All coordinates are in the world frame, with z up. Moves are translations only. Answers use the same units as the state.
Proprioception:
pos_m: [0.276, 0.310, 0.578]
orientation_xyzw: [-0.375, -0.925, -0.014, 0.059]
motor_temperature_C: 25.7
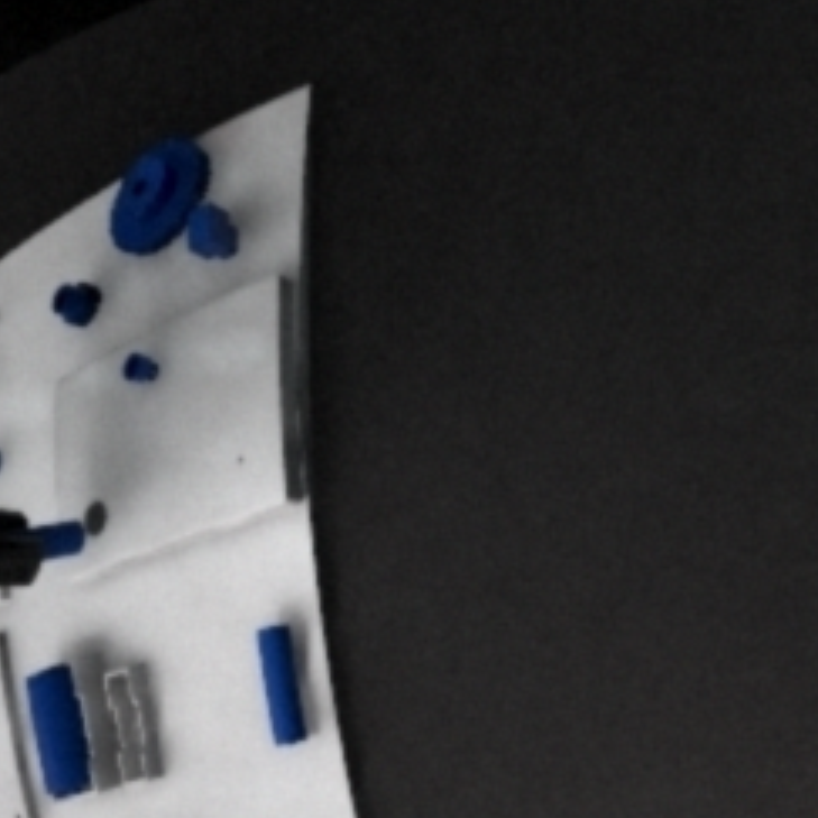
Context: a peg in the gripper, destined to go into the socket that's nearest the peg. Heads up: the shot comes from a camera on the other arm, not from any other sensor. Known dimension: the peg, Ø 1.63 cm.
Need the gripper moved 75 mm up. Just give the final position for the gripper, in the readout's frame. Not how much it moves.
[0.276, 0.310, 0.653]
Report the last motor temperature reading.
25.7 C
